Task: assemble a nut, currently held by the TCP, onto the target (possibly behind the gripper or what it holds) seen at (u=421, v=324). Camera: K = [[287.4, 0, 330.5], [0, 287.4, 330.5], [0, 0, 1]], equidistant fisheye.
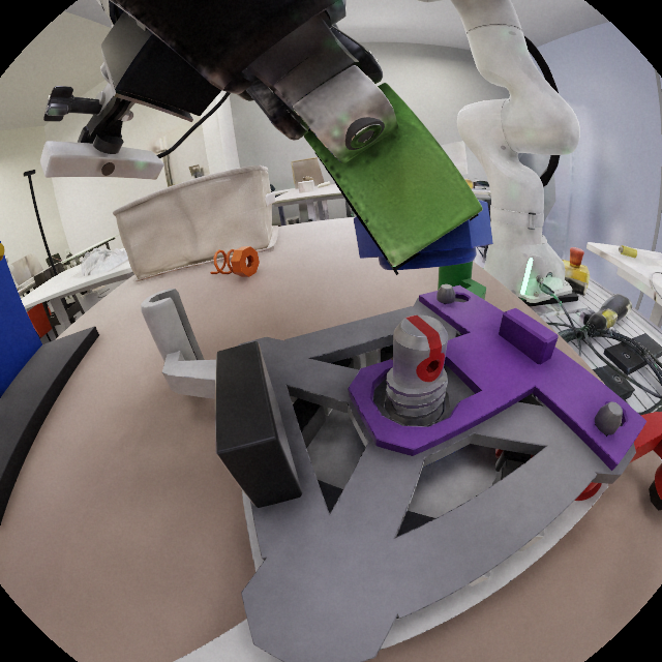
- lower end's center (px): [428, 263]
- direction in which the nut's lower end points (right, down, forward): [0.17, 0.95, 0.26]
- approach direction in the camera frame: [0.11, 0.84, 0.53]
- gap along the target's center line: 15 mm
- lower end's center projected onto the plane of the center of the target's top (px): [426, 311]
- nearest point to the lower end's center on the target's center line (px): [423, 273]
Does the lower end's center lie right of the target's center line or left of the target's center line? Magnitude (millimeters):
right, 1 mm
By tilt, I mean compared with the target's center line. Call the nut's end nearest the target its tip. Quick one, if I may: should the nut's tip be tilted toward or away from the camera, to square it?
Away
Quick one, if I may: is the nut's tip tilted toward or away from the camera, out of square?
Toward
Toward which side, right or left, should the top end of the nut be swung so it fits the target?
right
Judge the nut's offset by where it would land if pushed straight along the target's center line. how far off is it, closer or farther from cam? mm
farther, 8 mm
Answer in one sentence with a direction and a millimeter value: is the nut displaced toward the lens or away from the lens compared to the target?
It is displaced 8 mm away from the lens.
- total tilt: 17°
